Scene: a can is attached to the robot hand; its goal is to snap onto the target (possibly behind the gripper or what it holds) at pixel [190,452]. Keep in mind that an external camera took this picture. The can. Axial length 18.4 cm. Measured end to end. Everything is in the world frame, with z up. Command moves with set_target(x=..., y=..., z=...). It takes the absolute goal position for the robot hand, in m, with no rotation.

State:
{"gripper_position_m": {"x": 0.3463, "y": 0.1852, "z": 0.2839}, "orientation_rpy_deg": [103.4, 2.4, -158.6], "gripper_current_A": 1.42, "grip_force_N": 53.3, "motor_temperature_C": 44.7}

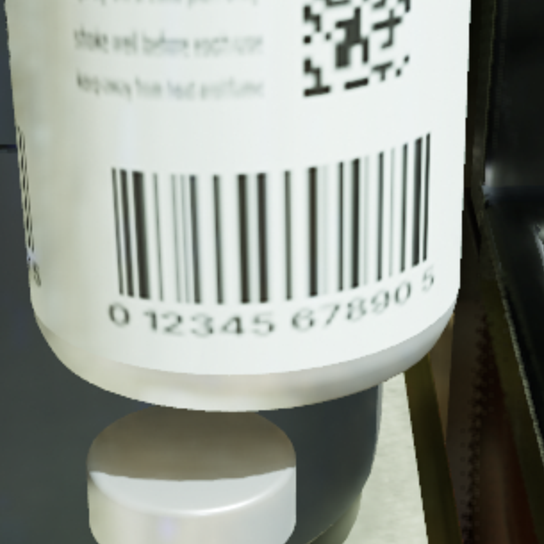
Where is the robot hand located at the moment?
{"x": 0.3463, "y": 0.1852, "z": 0.2839}
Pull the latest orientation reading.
[103.4, 2.4, -158.6]
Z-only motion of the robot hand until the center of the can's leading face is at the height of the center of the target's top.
set_target(x=0.3463, y=0.1852, z=0.2727)
